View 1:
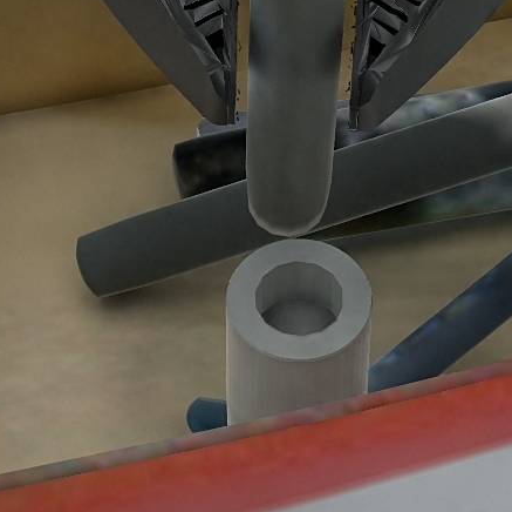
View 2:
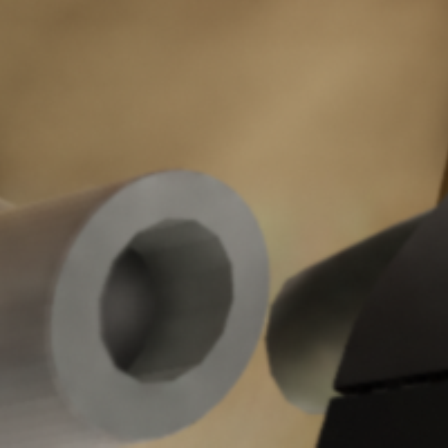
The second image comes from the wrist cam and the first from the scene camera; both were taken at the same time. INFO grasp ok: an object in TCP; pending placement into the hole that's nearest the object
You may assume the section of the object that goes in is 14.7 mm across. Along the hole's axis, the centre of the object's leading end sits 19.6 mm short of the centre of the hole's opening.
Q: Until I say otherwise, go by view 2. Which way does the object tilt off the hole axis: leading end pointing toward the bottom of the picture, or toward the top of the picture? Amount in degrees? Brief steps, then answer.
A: Leading end at (307, 343)
10 mm back along its center line: (389, 310)
If it were straight, that would be at (386, 328)
The difference has a component of 17.2 px toward the top of the picture
At about 11.35 px/mm, that's 17.2 / 11.35 = 1.5 mm
Its rear end leans asin(1.5 / 10) = 9° that way, so its leading end points toward the bottom of the picture
So: Down, 9°
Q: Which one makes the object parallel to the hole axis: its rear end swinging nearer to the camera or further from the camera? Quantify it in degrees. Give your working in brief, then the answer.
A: If it were straight, the object would be seen about 43° from end-on
It's seen about 47° from end-on
Its rear end leans 47 - 43 = 4° further from the camera, so its leading end points nearer to the camera
So: Nearer, 4°
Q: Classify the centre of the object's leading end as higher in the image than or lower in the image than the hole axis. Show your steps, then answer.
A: Leading end at (307, 343), hole at (169, 298)
Gap along the axis ≈ 19.6 mm
Pushed straight in, it lands at (163, 371)
Its miss has a component of 72.1 px toward the bottom of the picture
Scale that way ≈ 10.6 px/mm
Offset = 72.1 / 10.6 = 6.8 mm
So: Lower
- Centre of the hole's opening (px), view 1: (299, 298)
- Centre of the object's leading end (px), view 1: (286, 205)
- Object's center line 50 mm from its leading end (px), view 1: (293, 68)
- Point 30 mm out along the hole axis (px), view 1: (302, 200)
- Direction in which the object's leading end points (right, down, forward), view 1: [-0.07, 0.41, 0.91]
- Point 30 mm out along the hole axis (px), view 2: (391, 250)
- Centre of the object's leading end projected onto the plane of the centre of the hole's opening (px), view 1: (285, 268)
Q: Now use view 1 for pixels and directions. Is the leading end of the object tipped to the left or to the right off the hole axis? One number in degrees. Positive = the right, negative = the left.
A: -1
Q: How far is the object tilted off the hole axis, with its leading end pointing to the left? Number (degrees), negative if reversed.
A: +1
